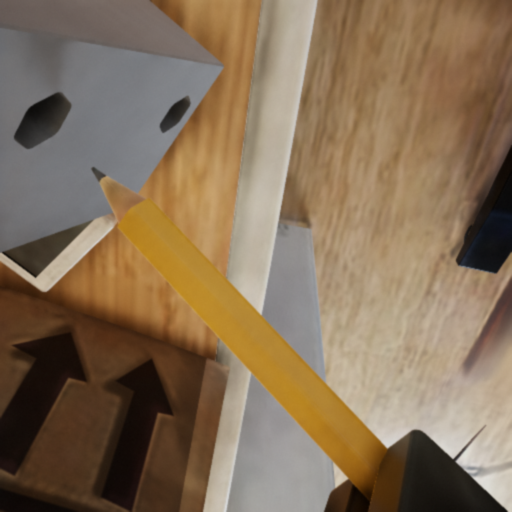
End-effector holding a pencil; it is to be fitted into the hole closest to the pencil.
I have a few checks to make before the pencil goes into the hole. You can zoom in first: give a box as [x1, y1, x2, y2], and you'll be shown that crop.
[0, 50, 290, 340]
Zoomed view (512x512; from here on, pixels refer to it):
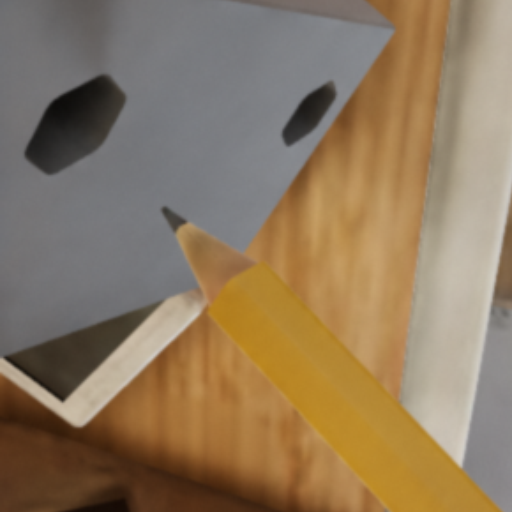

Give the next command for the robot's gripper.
Tilt the pencil's rear end 5° toward the top of the picture and 7° away from the viewer, pivoting on its leading end. Shift the pencil 3.9 mm toward the viewer. Then slide it straight in.

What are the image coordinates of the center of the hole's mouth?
[77, 125]

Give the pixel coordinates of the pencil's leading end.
[163, 207]

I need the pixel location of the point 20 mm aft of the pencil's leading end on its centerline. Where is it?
[297, 352]

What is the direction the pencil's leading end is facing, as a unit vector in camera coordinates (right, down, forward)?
[-0.68, -0.71, 0.17]

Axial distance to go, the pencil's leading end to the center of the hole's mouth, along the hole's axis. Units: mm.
9.8 mm

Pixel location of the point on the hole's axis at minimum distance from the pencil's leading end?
[153, 194]

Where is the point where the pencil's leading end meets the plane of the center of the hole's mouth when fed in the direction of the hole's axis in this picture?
[89, 142]

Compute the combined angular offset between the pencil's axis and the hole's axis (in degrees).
8
